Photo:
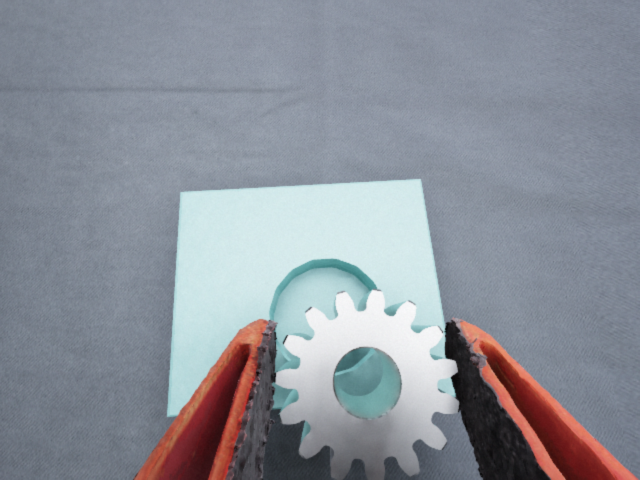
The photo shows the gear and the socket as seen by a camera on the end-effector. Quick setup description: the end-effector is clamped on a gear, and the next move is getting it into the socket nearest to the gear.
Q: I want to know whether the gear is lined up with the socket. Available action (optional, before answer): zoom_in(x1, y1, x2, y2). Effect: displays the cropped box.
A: zoom_in(220, 120, 580, 480)
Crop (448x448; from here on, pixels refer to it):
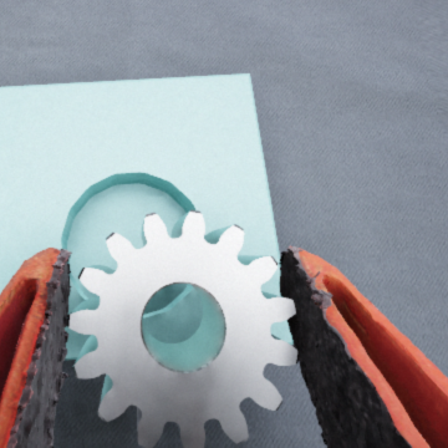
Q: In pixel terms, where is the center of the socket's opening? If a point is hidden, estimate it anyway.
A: [133, 241]
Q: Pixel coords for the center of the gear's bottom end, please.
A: [171, 309]
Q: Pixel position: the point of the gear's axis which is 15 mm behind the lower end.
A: [177, 318]
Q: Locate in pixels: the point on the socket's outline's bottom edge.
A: [134, 319]
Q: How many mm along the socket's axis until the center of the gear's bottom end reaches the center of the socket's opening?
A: Unclear when looking along the axis: about 11 to 26 mm. A look from the side would settle it.
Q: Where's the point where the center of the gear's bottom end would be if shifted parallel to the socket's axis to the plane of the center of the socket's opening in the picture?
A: [162, 306]
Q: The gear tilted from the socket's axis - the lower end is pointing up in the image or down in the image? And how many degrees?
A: 4° up
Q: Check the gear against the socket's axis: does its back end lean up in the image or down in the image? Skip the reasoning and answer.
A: Down
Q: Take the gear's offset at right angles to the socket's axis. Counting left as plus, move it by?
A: 8 mm
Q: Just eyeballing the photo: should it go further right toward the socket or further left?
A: It should go further left.
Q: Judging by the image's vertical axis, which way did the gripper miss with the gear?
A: Down
